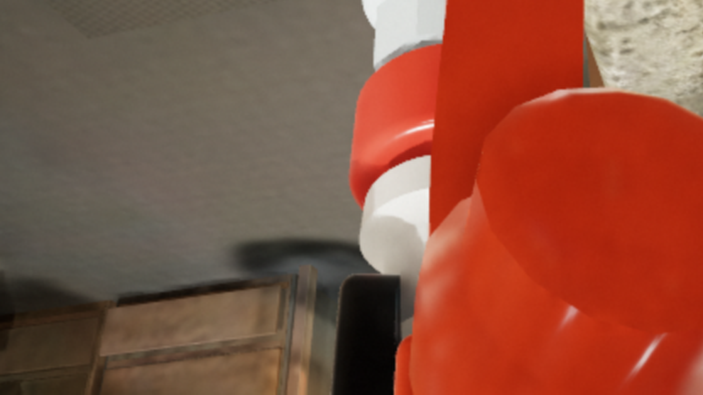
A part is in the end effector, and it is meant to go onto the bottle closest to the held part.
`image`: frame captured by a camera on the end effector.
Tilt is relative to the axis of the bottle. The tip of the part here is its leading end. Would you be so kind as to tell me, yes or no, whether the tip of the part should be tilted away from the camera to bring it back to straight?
No
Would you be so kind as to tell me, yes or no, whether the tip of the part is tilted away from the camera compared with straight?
Yes
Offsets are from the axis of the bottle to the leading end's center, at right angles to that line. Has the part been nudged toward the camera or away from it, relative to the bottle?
Away from it
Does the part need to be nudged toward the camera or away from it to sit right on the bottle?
Toward it
